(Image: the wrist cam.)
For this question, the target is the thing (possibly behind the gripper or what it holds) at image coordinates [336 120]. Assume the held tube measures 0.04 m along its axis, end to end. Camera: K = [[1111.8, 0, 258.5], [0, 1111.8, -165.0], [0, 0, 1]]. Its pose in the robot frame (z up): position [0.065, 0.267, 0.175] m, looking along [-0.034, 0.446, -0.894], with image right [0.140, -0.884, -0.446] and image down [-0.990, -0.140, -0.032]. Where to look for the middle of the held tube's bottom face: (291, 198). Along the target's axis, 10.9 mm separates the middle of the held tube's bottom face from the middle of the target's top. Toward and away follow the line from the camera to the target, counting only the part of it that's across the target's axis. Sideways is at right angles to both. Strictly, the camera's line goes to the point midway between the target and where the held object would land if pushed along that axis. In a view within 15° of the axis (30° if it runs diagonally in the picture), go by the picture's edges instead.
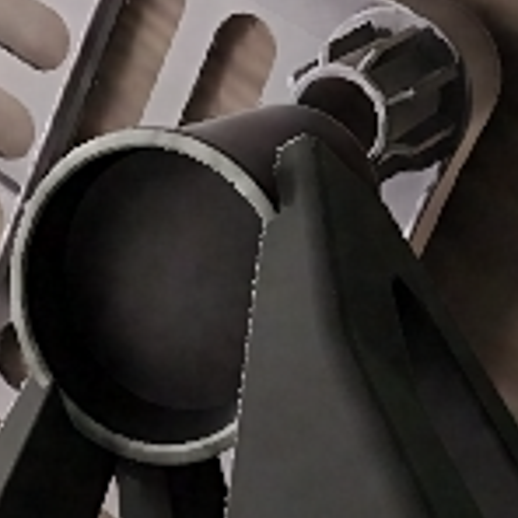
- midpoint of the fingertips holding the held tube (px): (230, 243)
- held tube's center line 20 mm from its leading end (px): (232, 238)
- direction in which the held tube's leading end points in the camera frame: [0.33, 0.10, 0.94]
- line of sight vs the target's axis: 25°
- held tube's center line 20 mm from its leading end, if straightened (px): (210, 248)
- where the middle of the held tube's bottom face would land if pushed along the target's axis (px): (327, 176)
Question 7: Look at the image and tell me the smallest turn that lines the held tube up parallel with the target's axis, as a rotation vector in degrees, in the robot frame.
[-6, -5, 0]
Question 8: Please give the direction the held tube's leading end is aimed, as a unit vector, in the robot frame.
[-0.08, 0.11, -0.99]
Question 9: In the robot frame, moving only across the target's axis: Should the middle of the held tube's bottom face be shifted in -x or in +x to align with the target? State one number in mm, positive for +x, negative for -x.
7.3
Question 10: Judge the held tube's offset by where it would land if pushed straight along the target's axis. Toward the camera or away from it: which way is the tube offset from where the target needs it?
Away
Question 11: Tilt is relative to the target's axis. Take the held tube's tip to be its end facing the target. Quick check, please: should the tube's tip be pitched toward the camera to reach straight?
Yes
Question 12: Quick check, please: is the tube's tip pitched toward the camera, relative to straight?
No
